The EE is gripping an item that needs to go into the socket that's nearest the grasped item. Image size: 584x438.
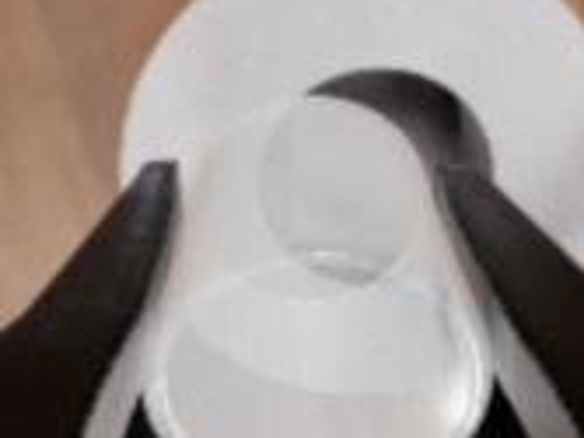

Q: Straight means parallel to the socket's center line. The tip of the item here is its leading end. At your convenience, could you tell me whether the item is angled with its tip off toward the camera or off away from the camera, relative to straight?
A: Toward
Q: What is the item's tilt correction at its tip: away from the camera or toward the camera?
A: The tip needs 3° away from the camera.
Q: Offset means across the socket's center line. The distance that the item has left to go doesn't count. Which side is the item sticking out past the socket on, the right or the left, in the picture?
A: left
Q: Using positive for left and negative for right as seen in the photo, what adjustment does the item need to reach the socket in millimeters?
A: -8.8 mm
